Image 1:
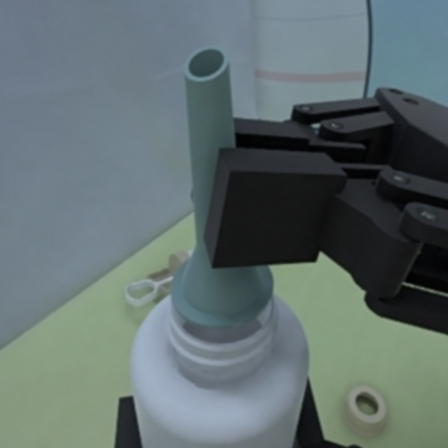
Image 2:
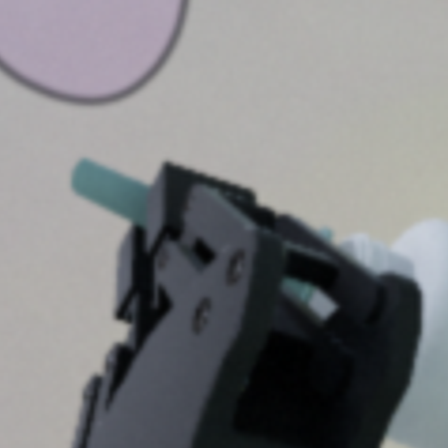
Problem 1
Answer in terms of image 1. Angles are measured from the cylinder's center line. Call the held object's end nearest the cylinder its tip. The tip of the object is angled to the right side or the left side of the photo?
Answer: It is angled to the right side.

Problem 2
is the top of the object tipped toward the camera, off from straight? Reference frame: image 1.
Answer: yes

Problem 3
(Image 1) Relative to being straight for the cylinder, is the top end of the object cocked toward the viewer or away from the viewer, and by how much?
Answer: Toward the viewer, 1.7°
